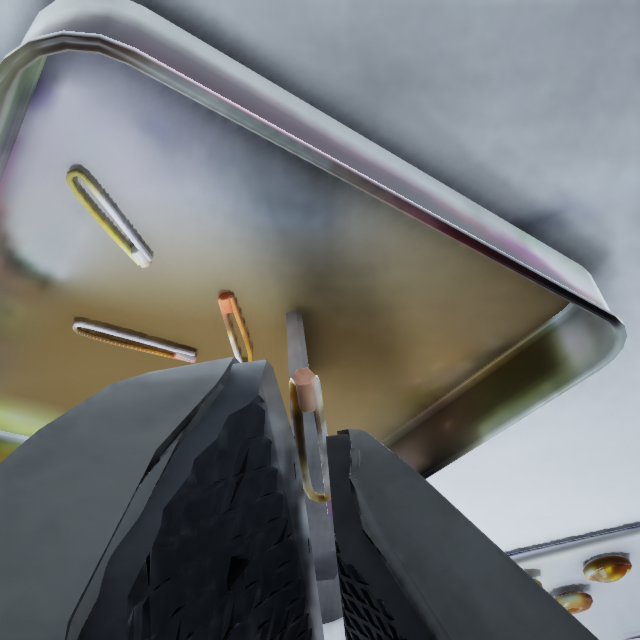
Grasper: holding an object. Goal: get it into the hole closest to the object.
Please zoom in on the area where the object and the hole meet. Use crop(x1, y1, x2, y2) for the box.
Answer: crop(170, 330, 420, 580)
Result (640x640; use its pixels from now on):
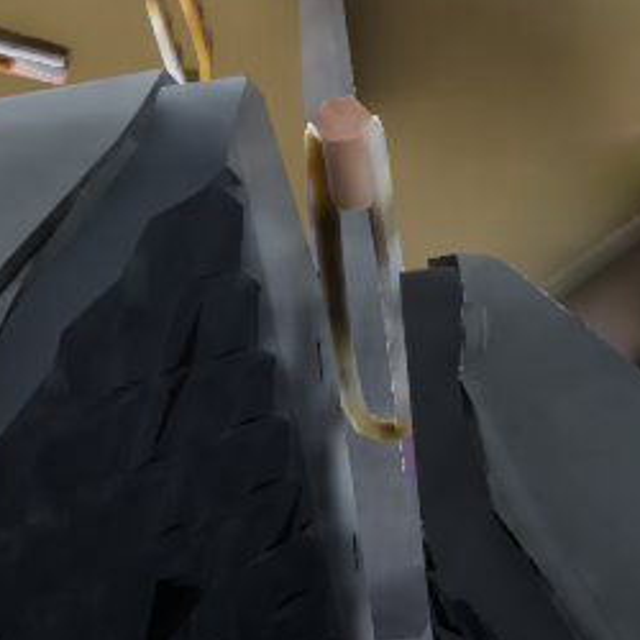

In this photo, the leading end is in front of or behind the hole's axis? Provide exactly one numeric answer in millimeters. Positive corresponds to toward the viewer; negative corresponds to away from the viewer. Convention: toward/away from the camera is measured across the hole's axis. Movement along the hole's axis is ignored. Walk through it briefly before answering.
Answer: Leading end at (388, 437), hole at (373, 605)
Gap along the axis ≈ 13.1 mm
Pushed straight in, it lands at (399, 531)
Its miss has a component of 69.9 px away from the viewer
Scale that way ≈ 17.23 px/mm
Offset = 69.9 / 17.23 = 4.1 mm
=> -4.1

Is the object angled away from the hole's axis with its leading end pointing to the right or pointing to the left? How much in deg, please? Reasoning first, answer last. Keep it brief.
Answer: Leading end at (388, 437)
20 mm back along its center line: (361, 238)
If it were straight, that would be at (365, 240)
The difference has a component of 4.0 px to the left
At about 23.23 px/mm, that's 4.0 / 23.23 = 0.2 mm
Its tail end leans asin(0.2 / 20) = 1° that way, so its leading end points to the right
=> 1 degree right

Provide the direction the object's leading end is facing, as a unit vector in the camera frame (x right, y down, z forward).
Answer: [0.06, 0.65, 0.76]

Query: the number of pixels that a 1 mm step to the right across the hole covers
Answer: 17.4

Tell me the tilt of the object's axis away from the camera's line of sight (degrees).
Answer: 24

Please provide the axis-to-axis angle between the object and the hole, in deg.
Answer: 1
